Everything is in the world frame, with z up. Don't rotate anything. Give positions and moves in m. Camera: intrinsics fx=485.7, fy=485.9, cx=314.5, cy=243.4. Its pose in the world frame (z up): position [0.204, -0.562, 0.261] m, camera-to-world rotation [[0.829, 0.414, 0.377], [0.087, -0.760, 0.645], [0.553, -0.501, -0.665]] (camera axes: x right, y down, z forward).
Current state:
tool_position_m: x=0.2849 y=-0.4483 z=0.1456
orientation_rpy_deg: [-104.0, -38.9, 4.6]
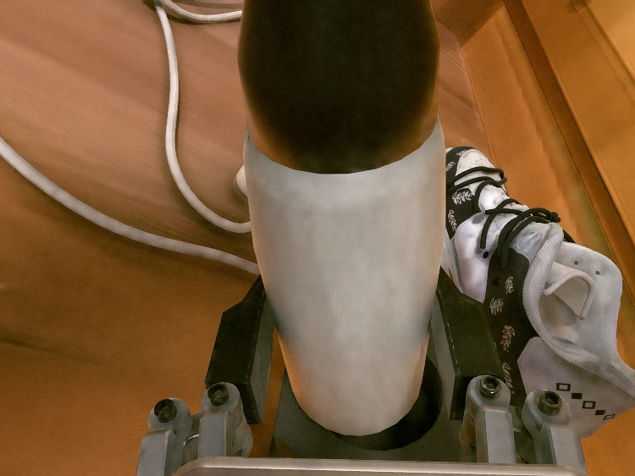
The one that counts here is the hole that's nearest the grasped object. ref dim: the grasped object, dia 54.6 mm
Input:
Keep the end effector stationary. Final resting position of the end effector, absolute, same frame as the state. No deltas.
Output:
x=0.2849 y=-0.4483 z=0.1456
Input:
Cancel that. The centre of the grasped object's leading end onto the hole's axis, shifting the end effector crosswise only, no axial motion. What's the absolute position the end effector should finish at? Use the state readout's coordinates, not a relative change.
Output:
x=0.2916 y=-0.4485 z=0.1512
